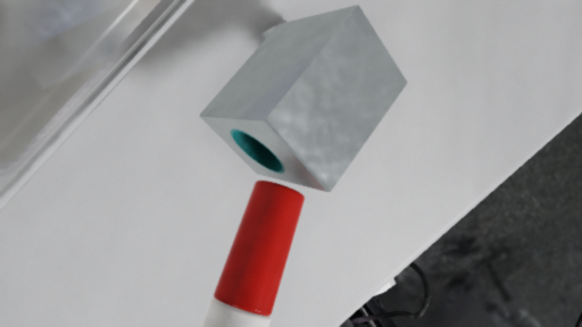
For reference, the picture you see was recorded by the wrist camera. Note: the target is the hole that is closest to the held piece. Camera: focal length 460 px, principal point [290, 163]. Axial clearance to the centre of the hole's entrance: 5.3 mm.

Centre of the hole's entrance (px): [257, 151]
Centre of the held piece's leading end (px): [280, 188]
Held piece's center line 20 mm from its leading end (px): [258, 254]
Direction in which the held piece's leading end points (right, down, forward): [0.30, -0.92, 0.23]
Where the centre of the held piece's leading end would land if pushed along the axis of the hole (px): [290, 174]
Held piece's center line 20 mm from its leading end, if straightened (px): [239, 243]
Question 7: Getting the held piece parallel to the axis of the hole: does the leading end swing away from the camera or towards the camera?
Away
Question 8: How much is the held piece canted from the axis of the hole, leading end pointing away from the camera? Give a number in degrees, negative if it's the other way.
-3
